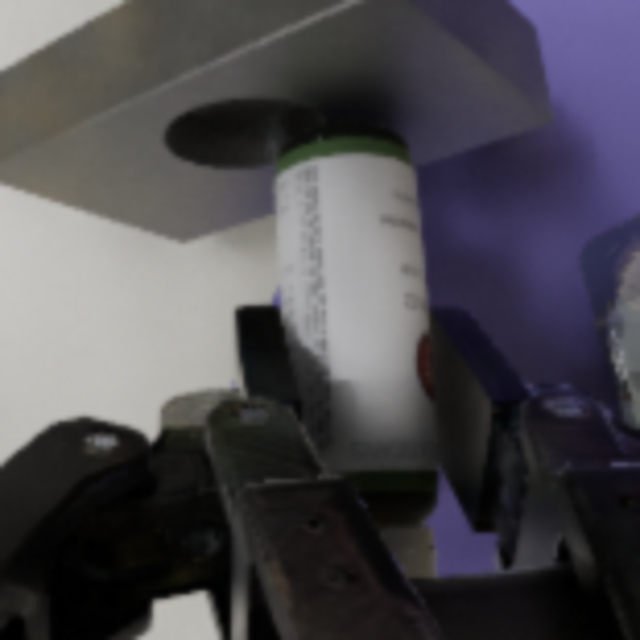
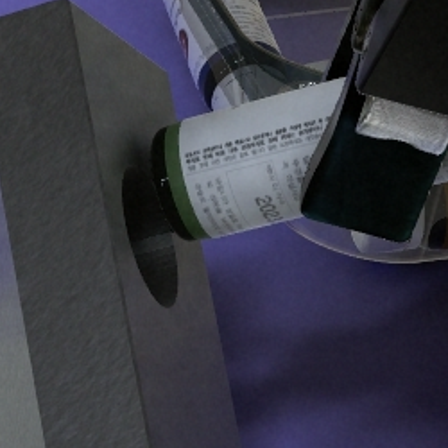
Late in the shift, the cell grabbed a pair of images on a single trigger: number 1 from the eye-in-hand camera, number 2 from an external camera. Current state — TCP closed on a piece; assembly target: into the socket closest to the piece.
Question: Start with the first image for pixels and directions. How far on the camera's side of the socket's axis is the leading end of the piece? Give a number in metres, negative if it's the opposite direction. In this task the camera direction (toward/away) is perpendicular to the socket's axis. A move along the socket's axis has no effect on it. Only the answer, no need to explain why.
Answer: -0.0029
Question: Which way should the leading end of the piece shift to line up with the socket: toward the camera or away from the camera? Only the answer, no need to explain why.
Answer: Toward
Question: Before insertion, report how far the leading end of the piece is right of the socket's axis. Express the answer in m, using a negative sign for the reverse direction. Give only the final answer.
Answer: 0.0164
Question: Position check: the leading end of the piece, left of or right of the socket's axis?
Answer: Right
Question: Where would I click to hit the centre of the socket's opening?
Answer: [246, 135]
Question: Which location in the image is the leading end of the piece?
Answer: [342, 144]
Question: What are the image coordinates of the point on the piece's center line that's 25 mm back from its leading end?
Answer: [352, 284]
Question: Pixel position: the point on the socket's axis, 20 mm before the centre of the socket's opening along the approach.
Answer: [253, 246]
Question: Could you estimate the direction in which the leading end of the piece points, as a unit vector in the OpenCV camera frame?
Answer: [-0.02, -0.95, 0.31]
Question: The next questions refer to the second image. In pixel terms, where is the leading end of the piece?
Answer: [168, 186]
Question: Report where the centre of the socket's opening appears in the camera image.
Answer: [150, 236]
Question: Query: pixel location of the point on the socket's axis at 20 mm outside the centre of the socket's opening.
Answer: [249, 209]
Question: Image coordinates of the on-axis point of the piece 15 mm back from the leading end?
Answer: [239, 168]
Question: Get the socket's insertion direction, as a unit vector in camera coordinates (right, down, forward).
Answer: [-0.92, 0.26, 0.30]
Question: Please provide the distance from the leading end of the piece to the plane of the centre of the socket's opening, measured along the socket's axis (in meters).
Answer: 0.0019
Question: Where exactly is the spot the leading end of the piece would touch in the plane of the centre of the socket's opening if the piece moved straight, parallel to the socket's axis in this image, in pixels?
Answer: [159, 189]
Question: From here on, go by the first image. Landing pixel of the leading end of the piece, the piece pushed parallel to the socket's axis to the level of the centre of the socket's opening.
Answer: [341, 135]
